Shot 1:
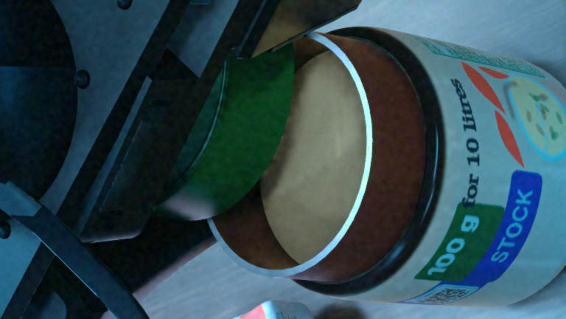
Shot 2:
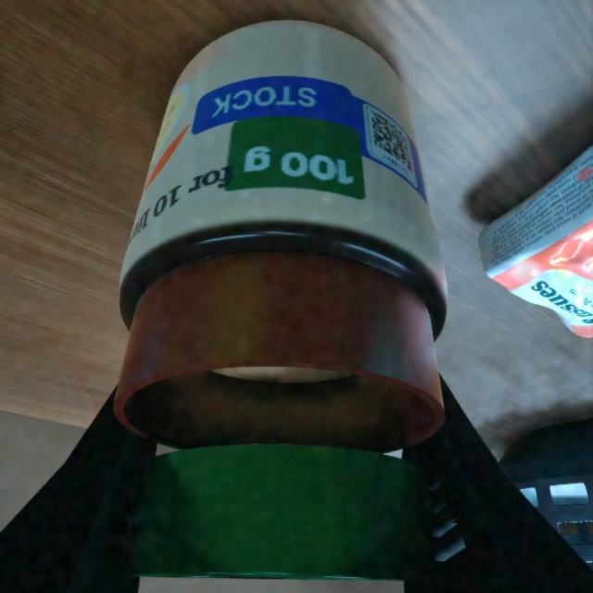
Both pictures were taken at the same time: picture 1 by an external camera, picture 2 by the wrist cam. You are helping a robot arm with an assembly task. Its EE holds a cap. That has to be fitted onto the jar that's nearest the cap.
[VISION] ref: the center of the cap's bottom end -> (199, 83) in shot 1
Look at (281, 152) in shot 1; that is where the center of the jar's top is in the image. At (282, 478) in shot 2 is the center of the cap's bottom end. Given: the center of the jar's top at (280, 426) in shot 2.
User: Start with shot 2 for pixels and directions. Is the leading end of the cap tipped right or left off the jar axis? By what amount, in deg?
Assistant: 0 degrees

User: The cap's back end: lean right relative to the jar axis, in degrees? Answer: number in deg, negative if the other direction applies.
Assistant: 0

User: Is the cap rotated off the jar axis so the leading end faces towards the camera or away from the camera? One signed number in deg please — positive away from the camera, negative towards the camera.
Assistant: 0

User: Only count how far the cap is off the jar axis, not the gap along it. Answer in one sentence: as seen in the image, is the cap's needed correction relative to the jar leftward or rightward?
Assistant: Its needed correction is leftward.

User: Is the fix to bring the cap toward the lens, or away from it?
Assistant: Toward the lens, 31.8 mm.
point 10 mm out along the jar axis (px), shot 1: (250, 147)
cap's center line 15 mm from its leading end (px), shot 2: (280, 549)
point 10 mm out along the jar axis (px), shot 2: (278, 484)
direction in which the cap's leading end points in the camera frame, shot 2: [0.01, -0.85, 0.52]
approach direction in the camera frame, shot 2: [0.02, -0.85, 0.53]
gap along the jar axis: 3.2 mm
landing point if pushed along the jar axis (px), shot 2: (282, 464)
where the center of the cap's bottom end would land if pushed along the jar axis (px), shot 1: (208, 85)
